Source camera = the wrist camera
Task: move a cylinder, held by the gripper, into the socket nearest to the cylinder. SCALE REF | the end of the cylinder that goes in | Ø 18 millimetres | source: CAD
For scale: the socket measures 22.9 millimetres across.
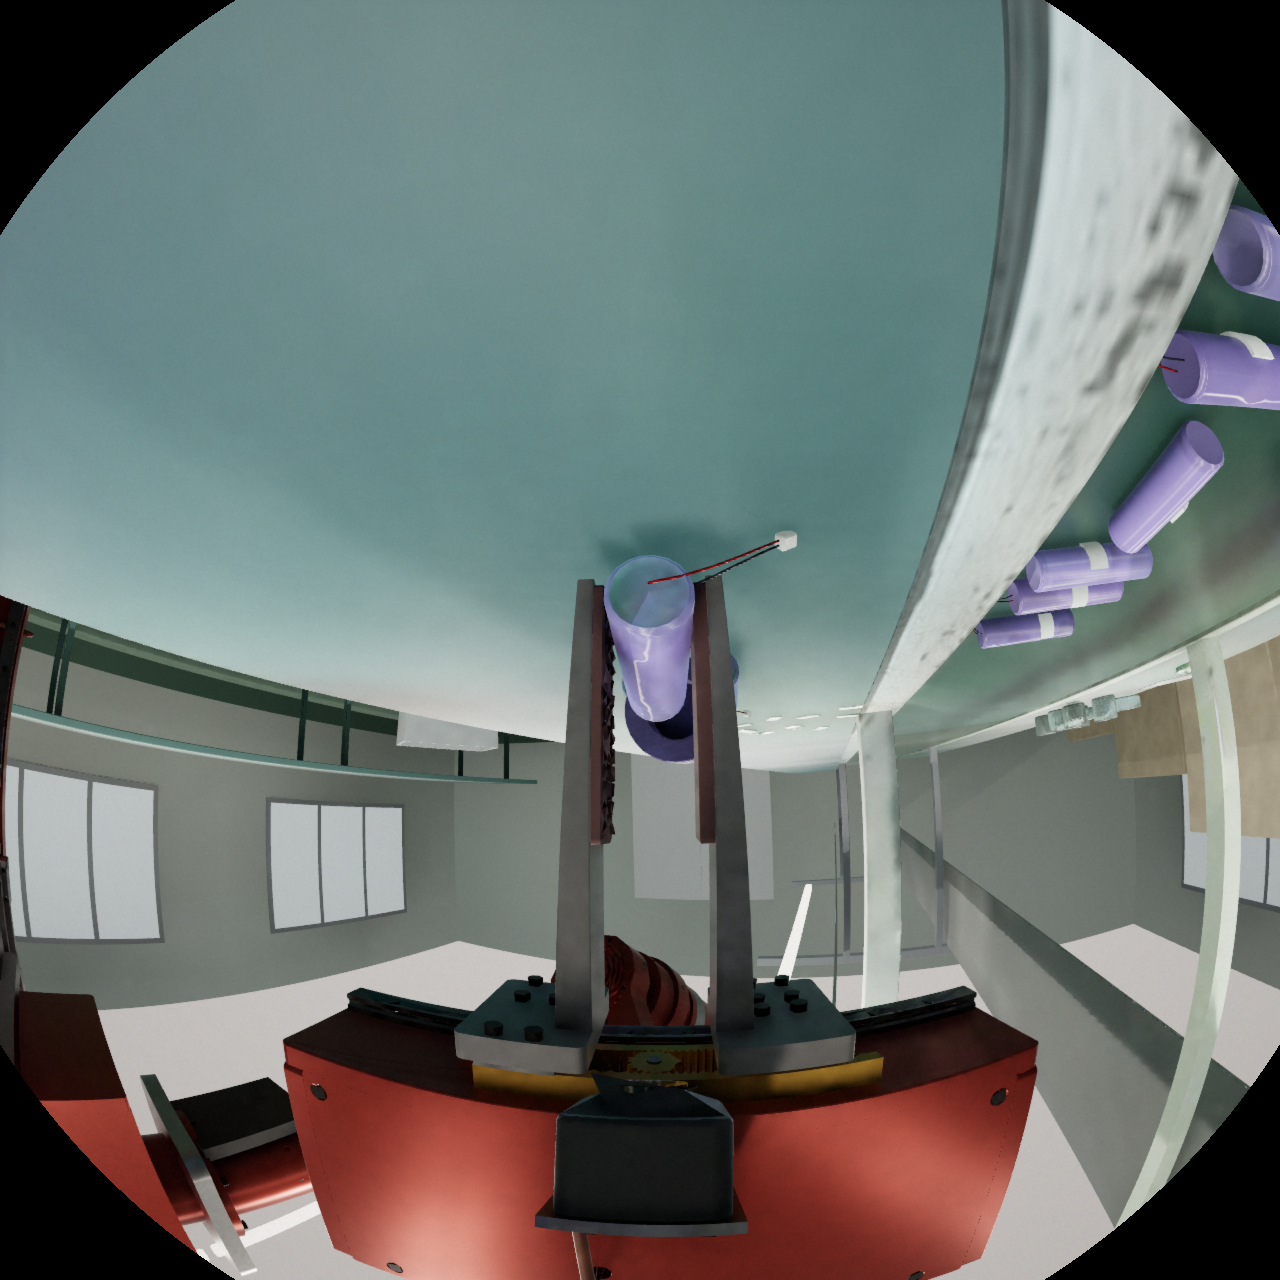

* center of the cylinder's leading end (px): x=656, y=694

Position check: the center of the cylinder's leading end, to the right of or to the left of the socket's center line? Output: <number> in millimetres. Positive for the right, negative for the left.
-0.2
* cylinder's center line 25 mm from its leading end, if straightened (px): x=634, y=679
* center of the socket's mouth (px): x=675, y=708
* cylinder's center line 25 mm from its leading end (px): x=654, y=666

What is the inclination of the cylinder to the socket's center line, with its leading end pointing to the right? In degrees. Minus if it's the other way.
-13
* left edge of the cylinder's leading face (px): x=628, y=694

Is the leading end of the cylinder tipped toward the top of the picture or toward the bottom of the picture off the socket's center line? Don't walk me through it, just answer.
down
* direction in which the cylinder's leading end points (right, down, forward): [0.05, 0.40, 0.91]
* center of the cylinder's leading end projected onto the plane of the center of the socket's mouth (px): x=675, y=707

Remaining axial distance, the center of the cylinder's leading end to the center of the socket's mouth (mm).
Hard to tell when looking along the axis: about 23 to 43 mm. A side view would settle it.
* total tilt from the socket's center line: 15 degrees
